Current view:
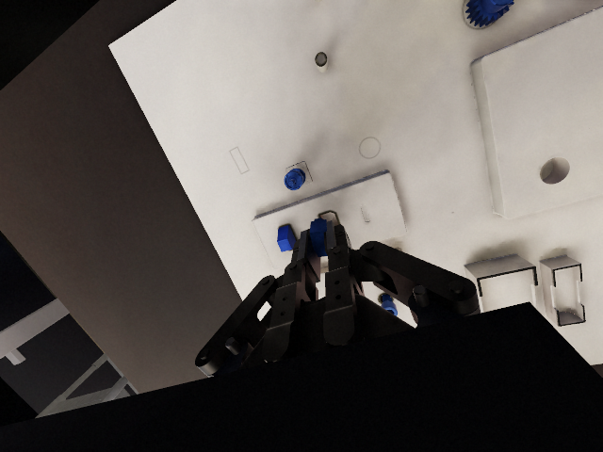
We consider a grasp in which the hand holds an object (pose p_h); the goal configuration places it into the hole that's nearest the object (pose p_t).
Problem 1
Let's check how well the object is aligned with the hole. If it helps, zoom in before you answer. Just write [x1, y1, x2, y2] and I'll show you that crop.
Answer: [260, 180, 360, 280]
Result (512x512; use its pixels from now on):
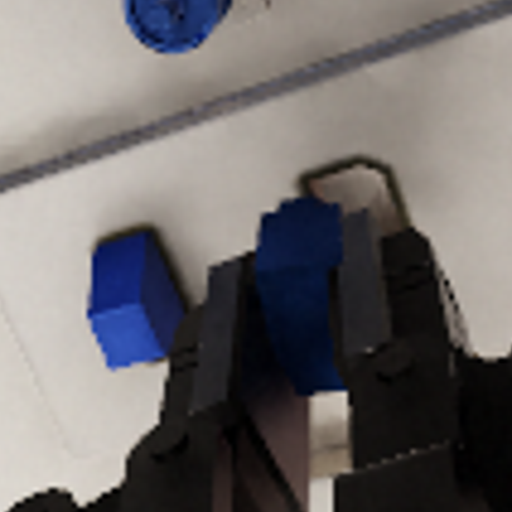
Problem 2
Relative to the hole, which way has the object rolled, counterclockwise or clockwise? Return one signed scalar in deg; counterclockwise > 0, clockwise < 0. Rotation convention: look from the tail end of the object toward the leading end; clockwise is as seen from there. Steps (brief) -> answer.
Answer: Across its leading end, its midline runs from [287, 248] to [338, 240]
Matched to the hole, that would run from [288, 252] to [337, 236]
So it's rolled about 10° clockwise
So: -10
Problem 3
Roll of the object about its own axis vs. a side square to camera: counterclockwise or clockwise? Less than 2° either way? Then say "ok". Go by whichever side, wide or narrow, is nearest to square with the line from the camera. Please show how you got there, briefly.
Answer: Across its leading end, its midline runs from [287, 248] to [338, 240]
Square to the camera, that would run from [287, 244] to [339, 244]
So it's rolled about 11° counterclockwise
So: counterclockwise
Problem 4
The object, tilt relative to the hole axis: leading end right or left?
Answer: left
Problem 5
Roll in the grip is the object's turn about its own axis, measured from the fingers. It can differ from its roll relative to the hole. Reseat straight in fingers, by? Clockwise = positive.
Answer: -13°
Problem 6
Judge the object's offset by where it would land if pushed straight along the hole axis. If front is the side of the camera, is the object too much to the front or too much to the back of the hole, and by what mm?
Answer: Too much to the back, 1.8 mm.
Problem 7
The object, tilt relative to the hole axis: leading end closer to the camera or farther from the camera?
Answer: closer
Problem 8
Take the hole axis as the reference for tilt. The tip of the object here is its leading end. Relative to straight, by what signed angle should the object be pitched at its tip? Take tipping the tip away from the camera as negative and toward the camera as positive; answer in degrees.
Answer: -6°
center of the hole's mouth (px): [363, 228]
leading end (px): [313, 244]
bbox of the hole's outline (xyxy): [309, 168, 412, 291]
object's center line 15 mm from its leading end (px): [312, 292]
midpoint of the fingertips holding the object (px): [317, 311]
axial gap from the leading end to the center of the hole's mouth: 5.9 mm
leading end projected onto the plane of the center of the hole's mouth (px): [316, 231]
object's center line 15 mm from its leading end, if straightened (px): [305, 281]
